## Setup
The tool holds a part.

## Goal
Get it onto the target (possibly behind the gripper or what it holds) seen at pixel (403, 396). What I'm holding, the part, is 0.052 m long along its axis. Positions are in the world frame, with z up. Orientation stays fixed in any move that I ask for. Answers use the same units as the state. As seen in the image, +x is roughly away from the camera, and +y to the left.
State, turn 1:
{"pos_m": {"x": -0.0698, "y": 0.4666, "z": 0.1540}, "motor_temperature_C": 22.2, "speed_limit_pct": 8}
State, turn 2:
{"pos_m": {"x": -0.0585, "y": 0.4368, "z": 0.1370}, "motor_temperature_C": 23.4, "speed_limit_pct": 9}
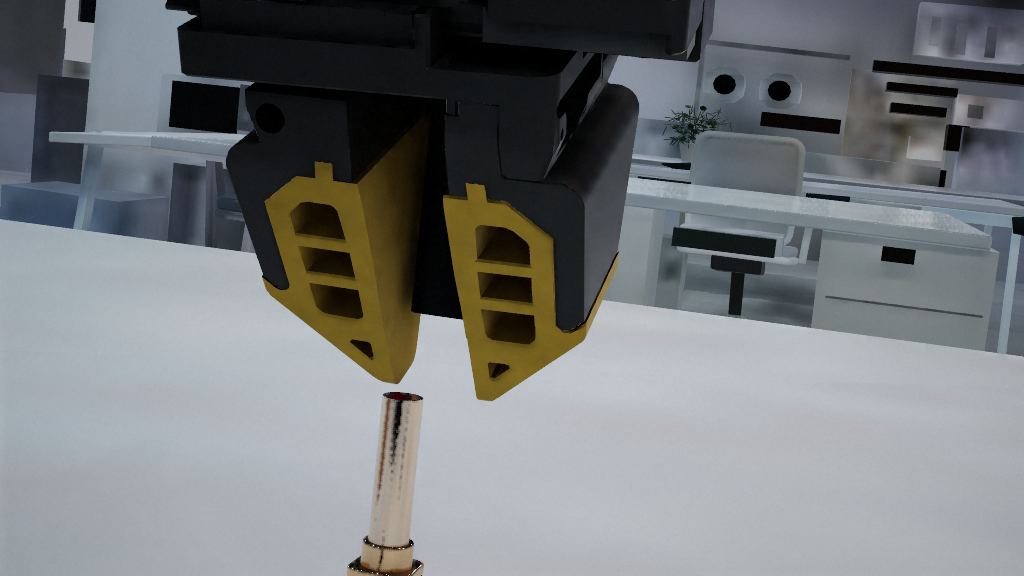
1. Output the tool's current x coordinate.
-0.0585
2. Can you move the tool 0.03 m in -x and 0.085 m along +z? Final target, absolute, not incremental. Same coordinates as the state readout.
{"x": -0.0885, "y": 0.4368, "z": 0.2220}
